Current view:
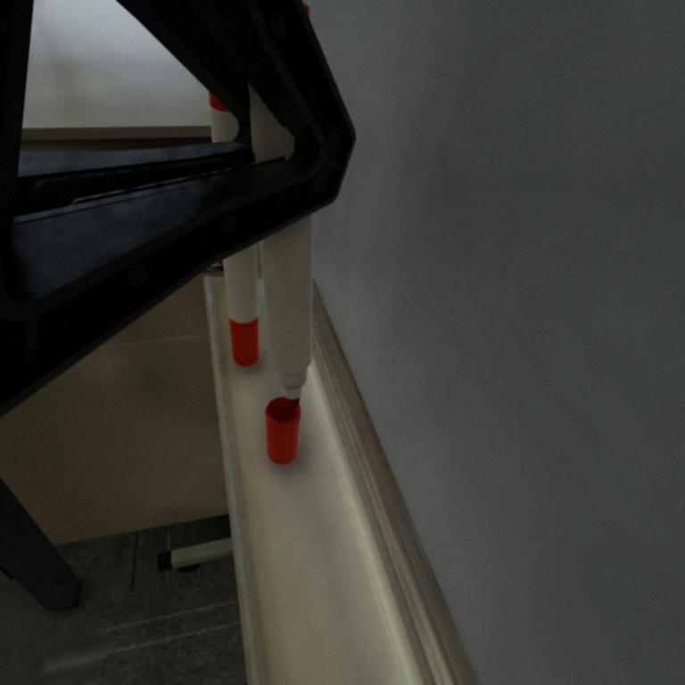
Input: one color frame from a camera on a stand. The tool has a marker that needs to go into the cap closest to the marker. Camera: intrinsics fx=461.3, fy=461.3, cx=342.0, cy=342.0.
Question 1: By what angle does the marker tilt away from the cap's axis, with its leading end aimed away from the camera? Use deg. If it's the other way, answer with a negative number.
0
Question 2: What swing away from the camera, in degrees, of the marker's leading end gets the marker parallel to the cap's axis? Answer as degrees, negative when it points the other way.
0
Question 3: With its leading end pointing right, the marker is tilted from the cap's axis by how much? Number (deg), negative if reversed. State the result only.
1
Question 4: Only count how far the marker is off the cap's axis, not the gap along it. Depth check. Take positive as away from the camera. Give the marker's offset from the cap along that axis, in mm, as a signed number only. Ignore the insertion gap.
-3
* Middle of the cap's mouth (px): (283, 409)
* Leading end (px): (293, 409)
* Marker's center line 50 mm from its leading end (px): (287, 261)
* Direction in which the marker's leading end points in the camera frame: [-0.04, 0.74, 0.67]
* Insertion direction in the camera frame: [-0.07, 0.74, 0.67]
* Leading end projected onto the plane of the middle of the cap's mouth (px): (293, 417)
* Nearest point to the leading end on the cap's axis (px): (282, 401)
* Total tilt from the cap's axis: 1 deg
